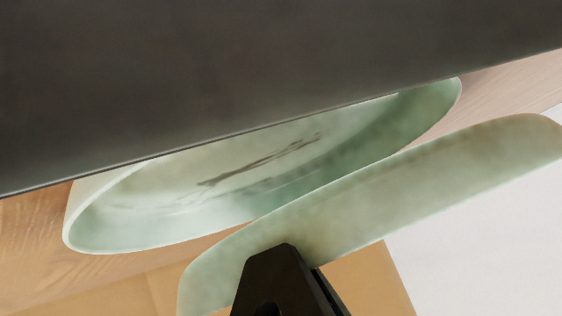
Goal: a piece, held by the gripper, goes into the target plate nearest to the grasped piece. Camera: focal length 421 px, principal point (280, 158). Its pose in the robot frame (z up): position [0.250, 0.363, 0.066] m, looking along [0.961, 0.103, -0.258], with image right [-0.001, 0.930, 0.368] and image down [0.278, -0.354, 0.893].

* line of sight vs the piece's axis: 84°

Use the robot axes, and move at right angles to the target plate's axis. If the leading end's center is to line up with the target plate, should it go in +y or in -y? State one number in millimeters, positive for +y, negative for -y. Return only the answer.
-31

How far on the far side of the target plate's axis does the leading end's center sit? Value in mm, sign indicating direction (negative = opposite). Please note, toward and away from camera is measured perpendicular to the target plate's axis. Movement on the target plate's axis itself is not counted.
5

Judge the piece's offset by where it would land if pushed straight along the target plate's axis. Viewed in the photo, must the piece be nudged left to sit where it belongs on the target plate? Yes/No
Yes

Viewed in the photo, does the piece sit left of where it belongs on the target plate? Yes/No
No

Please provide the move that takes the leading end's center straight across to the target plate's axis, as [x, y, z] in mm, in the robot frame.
[-0.6, -31.2, 0.0]
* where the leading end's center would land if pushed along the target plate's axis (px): (333, 158)
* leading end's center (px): (351, 200)

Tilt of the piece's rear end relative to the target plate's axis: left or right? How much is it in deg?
right, 1°
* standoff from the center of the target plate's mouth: 22 mm
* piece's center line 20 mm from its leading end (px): (370, 239)
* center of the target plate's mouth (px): (274, 181)
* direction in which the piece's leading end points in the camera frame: [-0.39, -0.88, 0.26]
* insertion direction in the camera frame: [-0.37, -0.89, 0.26]
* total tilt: 1°
